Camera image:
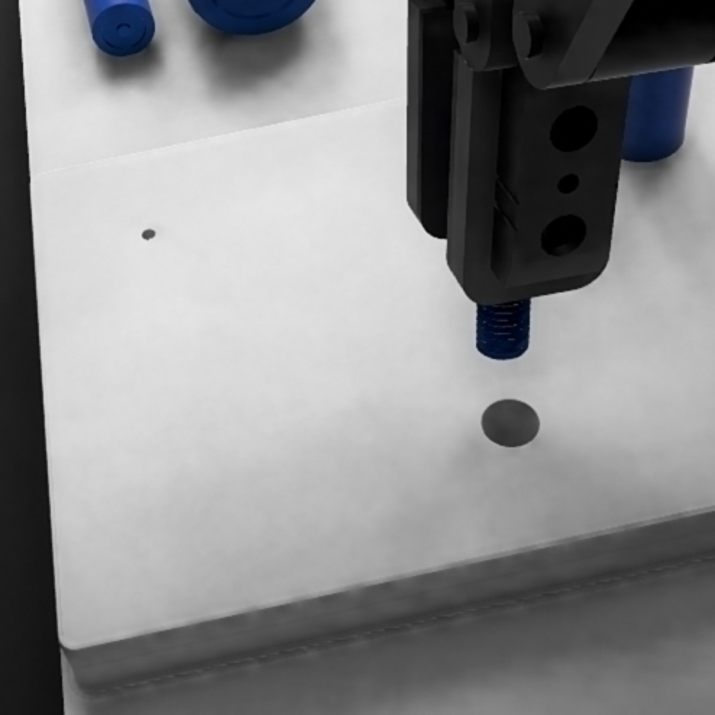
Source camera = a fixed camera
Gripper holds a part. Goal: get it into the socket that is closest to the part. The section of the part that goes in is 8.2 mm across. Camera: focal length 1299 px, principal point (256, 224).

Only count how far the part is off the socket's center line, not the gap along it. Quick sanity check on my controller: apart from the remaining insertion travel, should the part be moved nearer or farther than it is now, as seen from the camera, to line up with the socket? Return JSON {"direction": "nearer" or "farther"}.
{"direction": "nearer"}
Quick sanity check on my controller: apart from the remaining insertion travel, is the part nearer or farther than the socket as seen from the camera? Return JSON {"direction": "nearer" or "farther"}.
{"direction": "farther"}
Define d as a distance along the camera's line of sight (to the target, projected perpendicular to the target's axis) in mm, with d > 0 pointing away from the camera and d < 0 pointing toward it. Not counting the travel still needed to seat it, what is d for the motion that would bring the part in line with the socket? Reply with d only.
-6.8
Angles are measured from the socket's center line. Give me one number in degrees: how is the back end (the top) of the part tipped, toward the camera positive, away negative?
-13°
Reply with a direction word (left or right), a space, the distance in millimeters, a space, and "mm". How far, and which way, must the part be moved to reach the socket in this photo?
right 1.5 mm
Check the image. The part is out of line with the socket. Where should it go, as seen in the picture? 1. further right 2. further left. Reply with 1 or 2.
1
